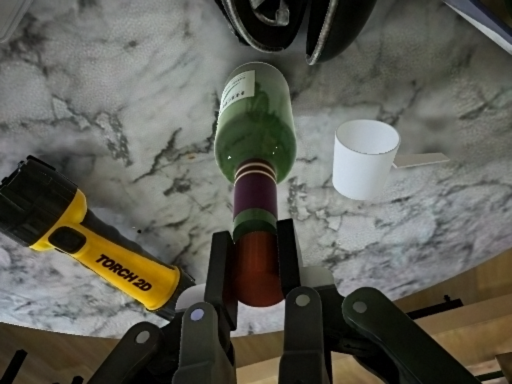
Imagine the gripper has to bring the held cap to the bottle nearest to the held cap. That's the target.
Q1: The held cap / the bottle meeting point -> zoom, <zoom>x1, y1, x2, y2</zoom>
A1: <zoom>200, 180, 320, 300</zoom>
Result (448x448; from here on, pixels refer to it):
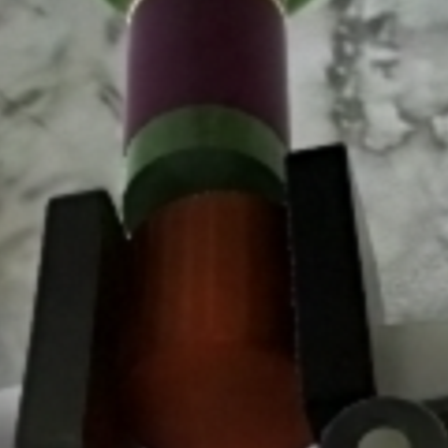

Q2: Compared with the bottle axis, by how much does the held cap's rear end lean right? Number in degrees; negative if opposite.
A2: 0

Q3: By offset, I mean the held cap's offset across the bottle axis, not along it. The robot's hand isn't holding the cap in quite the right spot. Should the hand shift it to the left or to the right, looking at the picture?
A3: It should shift it to the left.

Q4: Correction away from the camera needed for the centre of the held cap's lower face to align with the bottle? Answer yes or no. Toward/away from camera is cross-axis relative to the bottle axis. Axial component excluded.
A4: no

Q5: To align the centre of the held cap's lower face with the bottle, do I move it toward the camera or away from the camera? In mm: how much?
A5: toward, 2.8 mm
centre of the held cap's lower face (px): (223, 264)
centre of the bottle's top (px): (206, 211)
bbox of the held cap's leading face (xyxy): [123, 189, 324, 332]
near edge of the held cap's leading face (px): (223, 189)
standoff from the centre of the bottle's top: 6.0 mm
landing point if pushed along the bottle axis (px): (223, 228)
